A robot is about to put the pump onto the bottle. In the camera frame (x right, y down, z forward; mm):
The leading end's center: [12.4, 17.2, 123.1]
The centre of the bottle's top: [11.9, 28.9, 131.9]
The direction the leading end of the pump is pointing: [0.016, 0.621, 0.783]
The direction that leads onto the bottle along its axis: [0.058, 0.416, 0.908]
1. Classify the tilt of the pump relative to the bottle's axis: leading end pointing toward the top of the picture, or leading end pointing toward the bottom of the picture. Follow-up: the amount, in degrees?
Down, 14 degrees
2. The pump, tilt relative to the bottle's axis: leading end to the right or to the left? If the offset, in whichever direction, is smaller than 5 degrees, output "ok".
ok
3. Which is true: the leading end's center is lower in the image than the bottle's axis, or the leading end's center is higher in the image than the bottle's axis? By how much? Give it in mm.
Higher, 6.9 mm
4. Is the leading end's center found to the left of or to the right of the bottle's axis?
Right
